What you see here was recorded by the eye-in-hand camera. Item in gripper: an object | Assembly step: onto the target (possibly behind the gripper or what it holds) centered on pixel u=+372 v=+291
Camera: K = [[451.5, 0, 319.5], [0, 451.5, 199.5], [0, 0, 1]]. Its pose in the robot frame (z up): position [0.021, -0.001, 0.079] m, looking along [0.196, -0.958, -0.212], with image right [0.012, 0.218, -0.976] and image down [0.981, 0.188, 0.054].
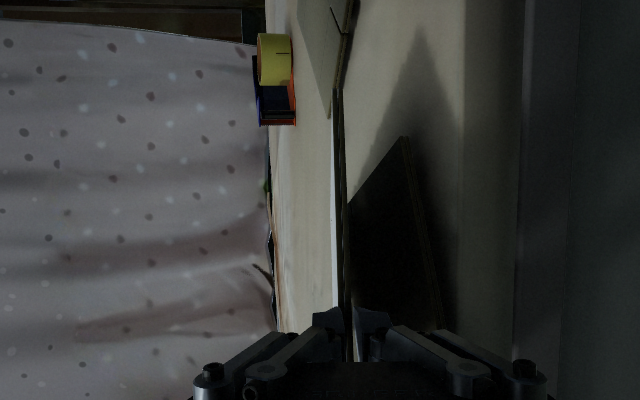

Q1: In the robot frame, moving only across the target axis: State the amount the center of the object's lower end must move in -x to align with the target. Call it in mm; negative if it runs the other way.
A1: -27.3

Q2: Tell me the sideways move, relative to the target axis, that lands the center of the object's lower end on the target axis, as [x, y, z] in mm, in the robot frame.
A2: [27.3, -26.6, 0.0]

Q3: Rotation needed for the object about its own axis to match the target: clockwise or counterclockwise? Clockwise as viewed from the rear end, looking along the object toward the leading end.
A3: Clockwise

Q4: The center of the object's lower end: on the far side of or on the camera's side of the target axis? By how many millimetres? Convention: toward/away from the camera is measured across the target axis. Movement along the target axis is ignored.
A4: Unclear from this view: somewhere between 41.0 mm to the camera's side and 30.0 mm to the camera's side. A closer look or another angle would help.

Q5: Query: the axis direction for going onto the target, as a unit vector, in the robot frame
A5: [0.00, 0.00, -1.00]

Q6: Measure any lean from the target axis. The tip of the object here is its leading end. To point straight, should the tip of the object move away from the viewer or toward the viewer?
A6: away

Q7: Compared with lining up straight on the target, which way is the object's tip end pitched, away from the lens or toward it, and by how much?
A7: Toward the lens, 12°

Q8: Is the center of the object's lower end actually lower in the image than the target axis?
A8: No

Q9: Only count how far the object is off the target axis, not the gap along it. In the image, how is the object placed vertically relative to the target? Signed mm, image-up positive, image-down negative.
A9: +14.9 mm

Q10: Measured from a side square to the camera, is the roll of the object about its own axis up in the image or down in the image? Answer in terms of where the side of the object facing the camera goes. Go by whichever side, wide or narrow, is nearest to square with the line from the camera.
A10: Up

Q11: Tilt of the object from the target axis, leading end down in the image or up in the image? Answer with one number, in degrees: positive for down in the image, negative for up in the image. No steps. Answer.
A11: +5

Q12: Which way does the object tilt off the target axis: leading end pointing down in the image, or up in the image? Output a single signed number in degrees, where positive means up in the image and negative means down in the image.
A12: -5
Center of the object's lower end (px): (343, 274)
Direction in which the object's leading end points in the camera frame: [1.00, -0.02, -0.01]
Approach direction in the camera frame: [0.98, -0.05, 0.21]
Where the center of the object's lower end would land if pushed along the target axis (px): (384, 270)
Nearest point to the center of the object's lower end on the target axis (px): (334, 295)
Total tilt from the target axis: 13°
